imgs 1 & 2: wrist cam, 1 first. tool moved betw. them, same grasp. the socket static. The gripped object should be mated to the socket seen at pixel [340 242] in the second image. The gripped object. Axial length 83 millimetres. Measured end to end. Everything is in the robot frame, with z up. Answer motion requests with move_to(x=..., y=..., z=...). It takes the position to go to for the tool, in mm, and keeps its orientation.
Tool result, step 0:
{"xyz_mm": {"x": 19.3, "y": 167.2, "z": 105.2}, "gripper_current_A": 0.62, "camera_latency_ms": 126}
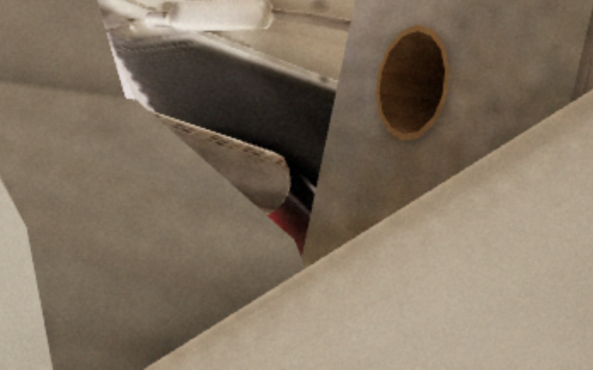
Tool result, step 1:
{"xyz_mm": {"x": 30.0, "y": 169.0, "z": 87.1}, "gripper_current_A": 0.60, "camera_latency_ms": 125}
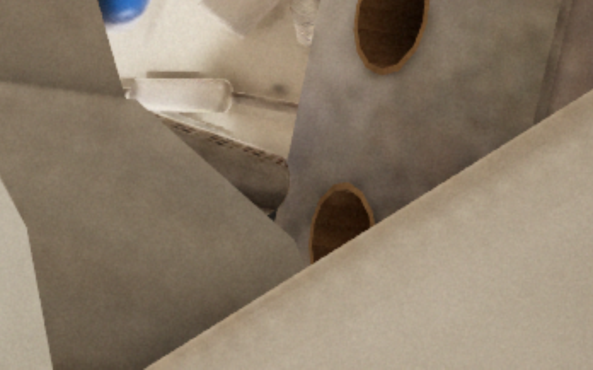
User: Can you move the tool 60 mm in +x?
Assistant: move_to(x=90.0, y=169.0, z=87.1)
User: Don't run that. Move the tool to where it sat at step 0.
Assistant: move_to(x=19.3, y=167.2, z=105.2)
